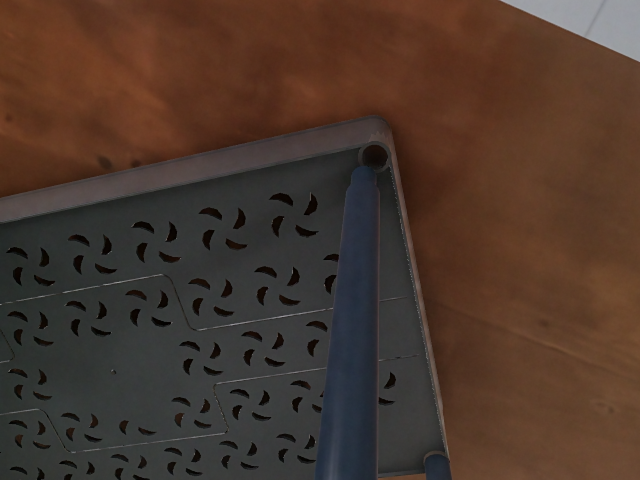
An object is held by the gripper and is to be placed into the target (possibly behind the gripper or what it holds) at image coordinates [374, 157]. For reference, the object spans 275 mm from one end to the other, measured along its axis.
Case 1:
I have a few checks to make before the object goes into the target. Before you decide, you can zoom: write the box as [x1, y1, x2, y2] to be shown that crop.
[310, 140, 410, 240]
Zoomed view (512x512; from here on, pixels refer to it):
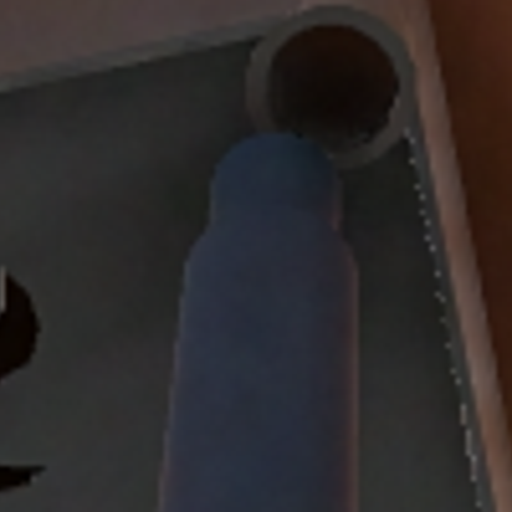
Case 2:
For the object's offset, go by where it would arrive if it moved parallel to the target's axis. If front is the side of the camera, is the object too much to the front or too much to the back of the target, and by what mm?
Too much to the back, 9.4 mm.
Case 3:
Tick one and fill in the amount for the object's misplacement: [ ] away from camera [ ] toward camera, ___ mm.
Away from camera, 9.4 mm
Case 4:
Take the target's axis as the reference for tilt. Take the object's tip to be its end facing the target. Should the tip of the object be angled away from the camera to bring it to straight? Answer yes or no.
yes
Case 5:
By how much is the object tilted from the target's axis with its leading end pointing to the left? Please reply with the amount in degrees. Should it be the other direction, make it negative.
-1
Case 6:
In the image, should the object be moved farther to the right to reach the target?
Yes
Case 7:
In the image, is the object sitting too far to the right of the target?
No
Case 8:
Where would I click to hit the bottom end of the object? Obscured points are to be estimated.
x=276, y=190
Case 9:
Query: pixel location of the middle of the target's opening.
x=331, y=89
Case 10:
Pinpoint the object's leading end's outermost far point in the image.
x=276, y=247
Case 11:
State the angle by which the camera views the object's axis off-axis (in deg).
28°
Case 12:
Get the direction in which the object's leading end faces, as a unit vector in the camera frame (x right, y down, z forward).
[0.10, -0.56, 0.82]
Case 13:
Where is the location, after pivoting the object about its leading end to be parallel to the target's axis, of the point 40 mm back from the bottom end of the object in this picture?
x=270, y=330
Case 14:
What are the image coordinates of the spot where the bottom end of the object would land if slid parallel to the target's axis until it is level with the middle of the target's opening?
x=276, y=182
